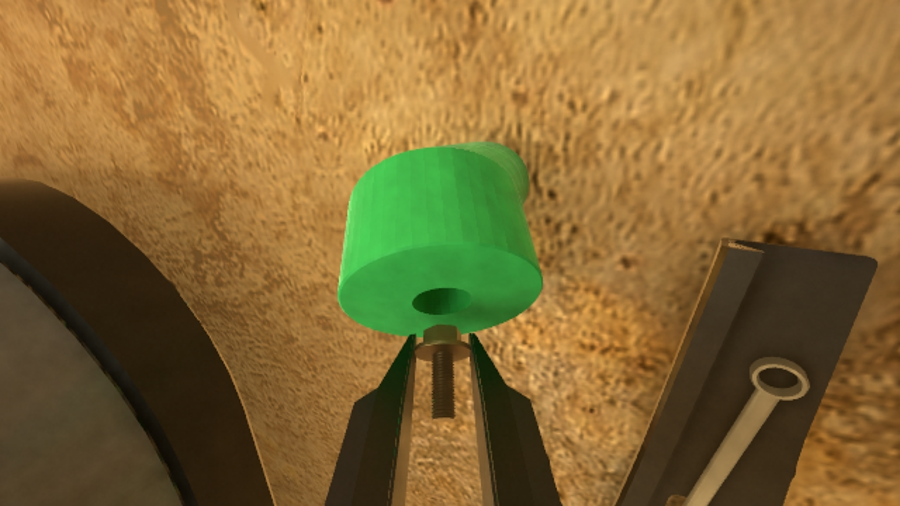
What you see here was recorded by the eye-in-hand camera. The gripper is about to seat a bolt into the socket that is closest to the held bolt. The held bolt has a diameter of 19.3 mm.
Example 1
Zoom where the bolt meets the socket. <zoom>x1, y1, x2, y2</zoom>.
<zoom>340, 240, 540, 440</zoom>
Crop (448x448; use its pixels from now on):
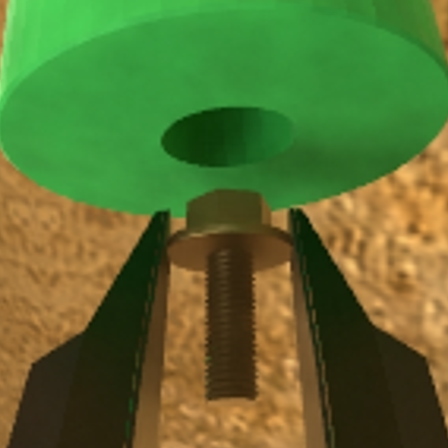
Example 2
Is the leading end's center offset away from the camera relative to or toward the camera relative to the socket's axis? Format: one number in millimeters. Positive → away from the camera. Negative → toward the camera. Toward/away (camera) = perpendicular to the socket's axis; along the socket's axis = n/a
6.1
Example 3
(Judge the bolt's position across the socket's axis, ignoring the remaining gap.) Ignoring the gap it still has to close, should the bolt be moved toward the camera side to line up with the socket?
Yes
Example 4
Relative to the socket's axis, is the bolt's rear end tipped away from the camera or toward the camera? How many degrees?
1° toward
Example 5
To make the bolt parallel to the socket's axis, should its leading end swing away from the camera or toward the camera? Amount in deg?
1° toward
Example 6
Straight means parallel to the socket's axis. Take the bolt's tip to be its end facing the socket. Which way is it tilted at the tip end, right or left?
right
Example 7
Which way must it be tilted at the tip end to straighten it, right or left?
left
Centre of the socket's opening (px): (229, 139)
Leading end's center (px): (229, 203)
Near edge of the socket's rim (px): (227, 106)
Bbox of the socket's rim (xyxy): [161, 106, 296, 167]
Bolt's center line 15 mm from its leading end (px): (230, 304)
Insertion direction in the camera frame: [-0.08, -0.82, 0.56]
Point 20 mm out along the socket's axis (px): (239, 271)
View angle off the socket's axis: 64°
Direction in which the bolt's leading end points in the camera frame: [-0.02, -0.81, 0.58]
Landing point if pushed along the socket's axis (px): (226, 156)
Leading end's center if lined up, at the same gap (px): (233, 187)
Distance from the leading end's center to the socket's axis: 6.1 mm
